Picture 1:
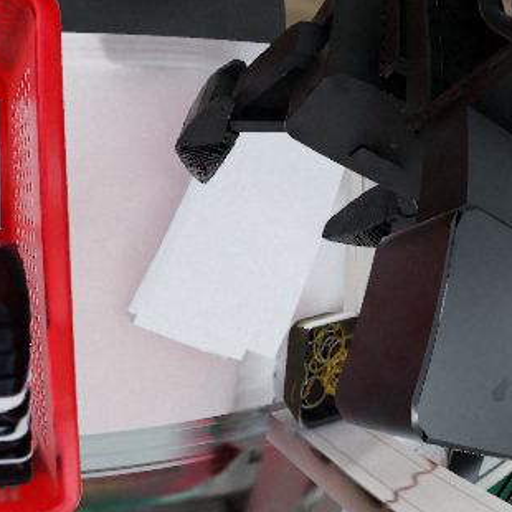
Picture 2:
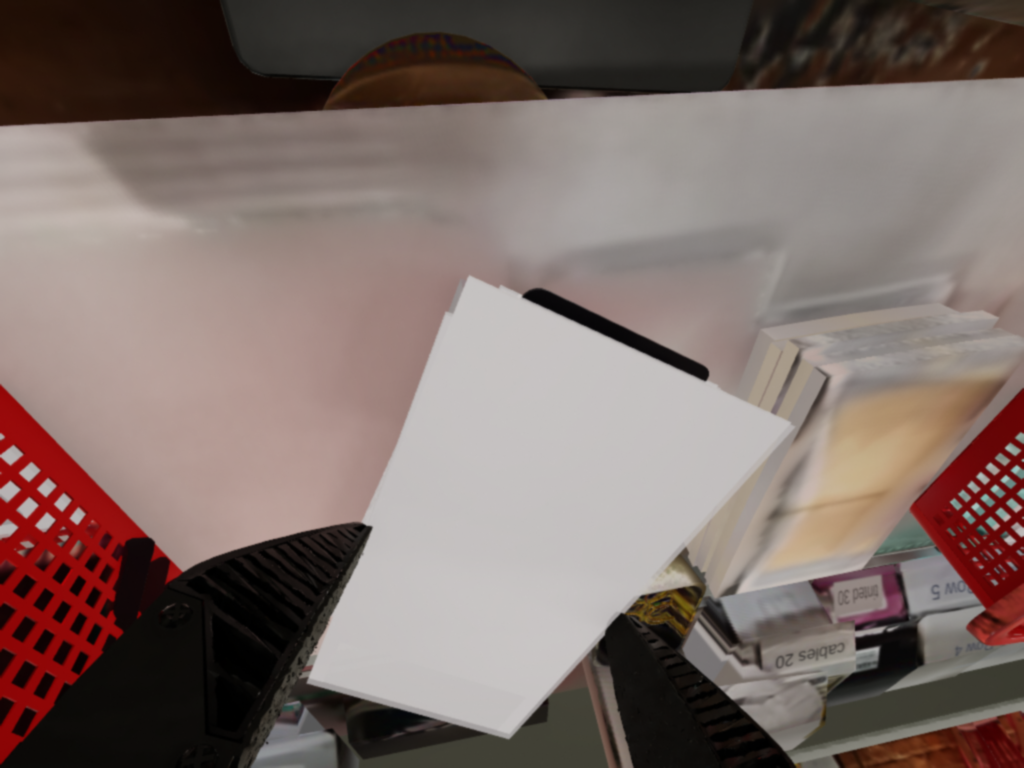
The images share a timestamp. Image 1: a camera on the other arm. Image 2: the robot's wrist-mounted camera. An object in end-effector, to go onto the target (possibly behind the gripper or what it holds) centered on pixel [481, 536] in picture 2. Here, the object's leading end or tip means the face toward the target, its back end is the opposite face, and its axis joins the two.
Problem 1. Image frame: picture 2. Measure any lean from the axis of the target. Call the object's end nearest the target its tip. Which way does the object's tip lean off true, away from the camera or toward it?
Away
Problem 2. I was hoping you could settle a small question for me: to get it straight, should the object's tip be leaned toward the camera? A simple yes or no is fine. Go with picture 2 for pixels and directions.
Yes
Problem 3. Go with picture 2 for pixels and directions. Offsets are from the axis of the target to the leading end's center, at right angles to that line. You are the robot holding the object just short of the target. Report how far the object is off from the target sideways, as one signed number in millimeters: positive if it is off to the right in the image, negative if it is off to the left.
+3 mm
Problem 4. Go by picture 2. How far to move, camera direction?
15 mm away from the camera.
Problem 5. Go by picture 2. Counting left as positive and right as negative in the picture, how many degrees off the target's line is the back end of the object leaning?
11°
